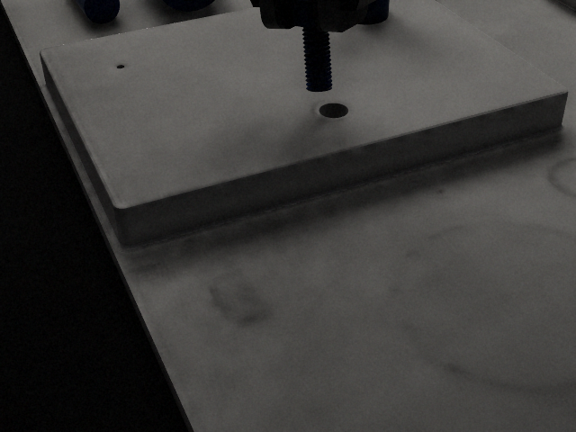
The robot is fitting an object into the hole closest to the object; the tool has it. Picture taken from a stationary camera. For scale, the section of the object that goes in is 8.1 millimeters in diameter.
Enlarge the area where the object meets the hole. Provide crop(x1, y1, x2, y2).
crop(250, 0, 400, 150)
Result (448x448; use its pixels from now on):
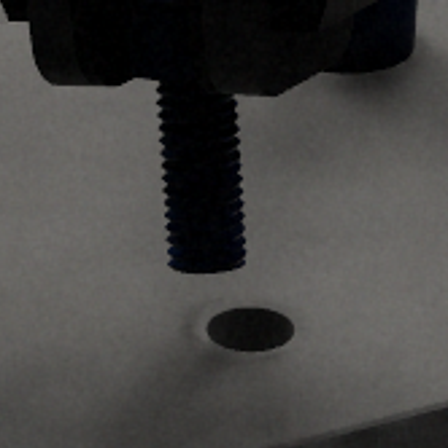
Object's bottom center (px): (207,265)
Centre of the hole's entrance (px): (250,328)
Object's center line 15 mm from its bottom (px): (198,120)
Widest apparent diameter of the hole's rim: 86 px
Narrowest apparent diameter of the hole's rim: 43 px
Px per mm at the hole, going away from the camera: 4.8
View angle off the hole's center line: 60°
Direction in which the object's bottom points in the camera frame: [0.08, 0.92, 0.38]
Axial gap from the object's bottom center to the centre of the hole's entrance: 7 mm
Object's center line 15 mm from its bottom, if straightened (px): (209,131)
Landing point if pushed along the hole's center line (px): (207,325)
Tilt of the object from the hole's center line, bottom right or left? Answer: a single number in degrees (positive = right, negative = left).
4
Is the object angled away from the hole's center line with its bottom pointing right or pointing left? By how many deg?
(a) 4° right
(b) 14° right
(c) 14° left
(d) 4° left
a
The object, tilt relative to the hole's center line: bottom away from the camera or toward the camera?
Toward
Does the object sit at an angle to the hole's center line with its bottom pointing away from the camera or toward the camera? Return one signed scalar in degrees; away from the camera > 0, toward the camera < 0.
-15
